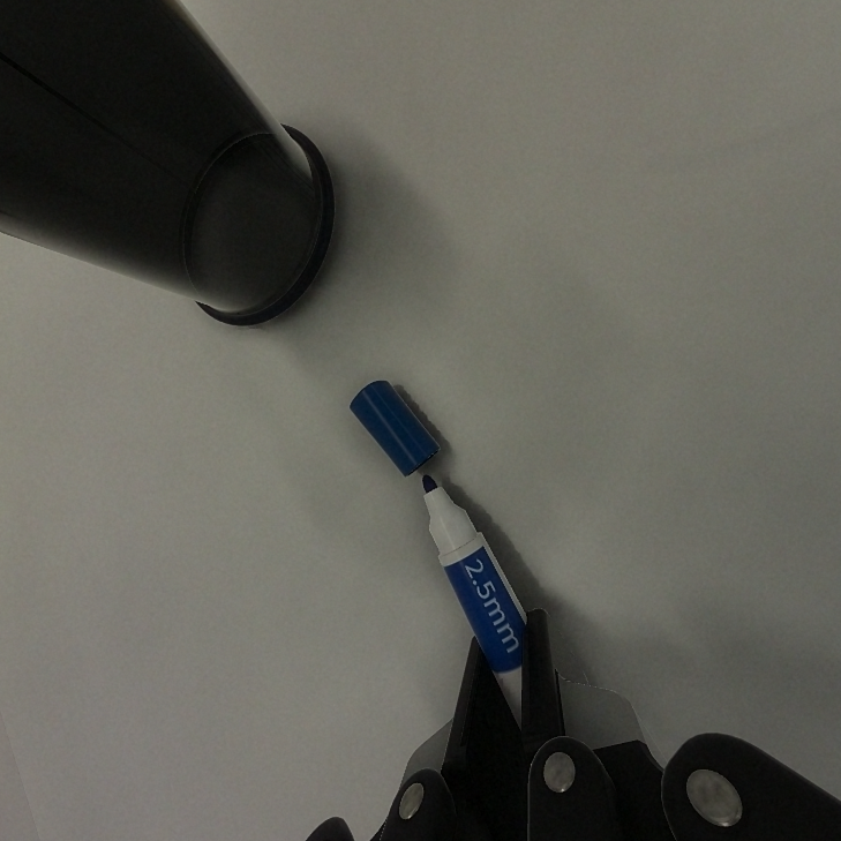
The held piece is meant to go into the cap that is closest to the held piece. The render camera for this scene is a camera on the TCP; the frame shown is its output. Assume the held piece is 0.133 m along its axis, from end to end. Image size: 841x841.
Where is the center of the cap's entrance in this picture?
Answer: (423,462)
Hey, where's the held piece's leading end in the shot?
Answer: (424,475)
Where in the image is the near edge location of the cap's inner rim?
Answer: (422,461)
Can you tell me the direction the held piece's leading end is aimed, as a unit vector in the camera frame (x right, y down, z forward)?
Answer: [-0.45, -0.83, 0.34]
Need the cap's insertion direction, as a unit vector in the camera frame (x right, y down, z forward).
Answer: [-0.63, -0.75, 0.21]
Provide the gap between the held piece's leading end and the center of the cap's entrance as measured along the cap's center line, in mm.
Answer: 3.4
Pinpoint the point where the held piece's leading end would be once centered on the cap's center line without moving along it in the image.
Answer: (429,470)
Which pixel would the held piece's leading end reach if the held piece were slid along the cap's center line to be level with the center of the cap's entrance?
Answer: (418,467)
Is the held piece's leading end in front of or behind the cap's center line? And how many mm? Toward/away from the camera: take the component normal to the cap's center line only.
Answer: Can't tell exactly from this view: probably between 13.0 mm in front and 15.0 mm behind. I'd look again from closer, or from another side.
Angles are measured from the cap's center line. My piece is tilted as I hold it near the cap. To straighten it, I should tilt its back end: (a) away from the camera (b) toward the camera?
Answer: a
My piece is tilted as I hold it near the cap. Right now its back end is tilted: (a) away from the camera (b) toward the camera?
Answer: b
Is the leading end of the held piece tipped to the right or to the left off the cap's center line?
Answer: right
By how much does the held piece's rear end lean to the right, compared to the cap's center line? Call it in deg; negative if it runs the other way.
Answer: -11.4
